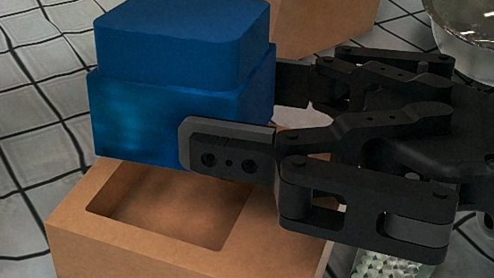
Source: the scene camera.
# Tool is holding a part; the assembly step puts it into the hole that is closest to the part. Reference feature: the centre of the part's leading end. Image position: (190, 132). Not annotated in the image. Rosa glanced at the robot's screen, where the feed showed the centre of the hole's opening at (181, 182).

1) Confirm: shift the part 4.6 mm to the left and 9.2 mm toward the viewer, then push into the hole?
Not yet. Tilt the part's back end 11.2° toward the viewer, pivoting on its lower end. Twist it 3.5° clockwise, as seen from its back end. Then make that move, and guide it straight in.
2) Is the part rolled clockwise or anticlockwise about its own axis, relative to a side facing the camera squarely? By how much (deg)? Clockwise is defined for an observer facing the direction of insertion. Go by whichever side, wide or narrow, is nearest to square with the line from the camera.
Clockwise, 21.8°
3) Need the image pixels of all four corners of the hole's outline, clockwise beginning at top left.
(151, 125), (268, 158), (219, 252), (83, 210)
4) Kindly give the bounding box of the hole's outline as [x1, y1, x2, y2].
[83, 125, 268, 252]
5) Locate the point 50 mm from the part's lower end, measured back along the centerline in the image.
(187, 27)
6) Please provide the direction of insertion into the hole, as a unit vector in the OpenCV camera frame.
[-0.09, 0.75, 0.65]
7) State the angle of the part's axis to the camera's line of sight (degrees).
61.6°
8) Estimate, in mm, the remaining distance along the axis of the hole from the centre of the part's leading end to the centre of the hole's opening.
22.7 mm
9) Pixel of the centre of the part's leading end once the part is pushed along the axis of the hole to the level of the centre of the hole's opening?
(191, 169)
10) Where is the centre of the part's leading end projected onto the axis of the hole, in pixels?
(180, 146)
